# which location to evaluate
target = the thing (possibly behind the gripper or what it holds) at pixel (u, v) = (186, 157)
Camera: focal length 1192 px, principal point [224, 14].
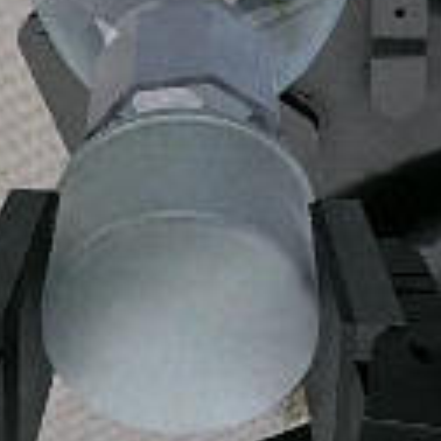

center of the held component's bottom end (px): [184, 219]
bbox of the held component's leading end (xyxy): [52, 105, 315, 322]
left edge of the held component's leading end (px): [51, 216]
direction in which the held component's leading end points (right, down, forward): [-0.01, -0.44, 0.90]
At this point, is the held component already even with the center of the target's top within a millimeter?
no
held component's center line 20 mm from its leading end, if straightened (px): [182, 337]
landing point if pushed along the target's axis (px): [185, 183]
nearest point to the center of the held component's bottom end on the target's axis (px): [185, 192]
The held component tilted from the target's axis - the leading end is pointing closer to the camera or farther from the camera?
farther
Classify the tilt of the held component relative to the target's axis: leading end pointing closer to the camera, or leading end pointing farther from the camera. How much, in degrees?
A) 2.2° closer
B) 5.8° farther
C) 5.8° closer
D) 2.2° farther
B
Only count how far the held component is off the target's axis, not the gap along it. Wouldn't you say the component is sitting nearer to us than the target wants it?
No
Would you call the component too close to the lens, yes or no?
No
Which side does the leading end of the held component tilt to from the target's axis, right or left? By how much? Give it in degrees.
right, 0.5°
